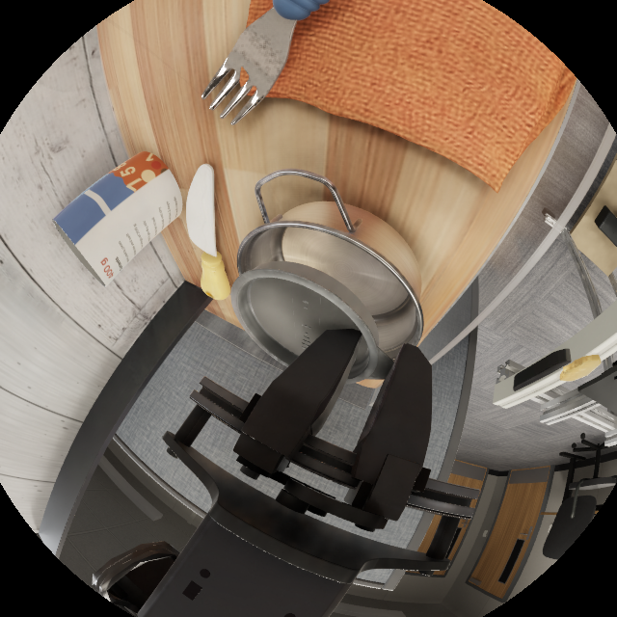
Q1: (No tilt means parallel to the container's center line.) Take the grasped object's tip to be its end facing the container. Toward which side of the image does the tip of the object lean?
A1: Right
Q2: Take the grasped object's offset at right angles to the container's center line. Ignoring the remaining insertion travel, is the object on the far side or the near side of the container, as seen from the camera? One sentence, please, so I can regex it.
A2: It is on the near side.
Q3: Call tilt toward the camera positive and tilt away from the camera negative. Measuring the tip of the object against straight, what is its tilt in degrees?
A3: -7°
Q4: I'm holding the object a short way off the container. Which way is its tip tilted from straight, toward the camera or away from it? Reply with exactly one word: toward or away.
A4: away
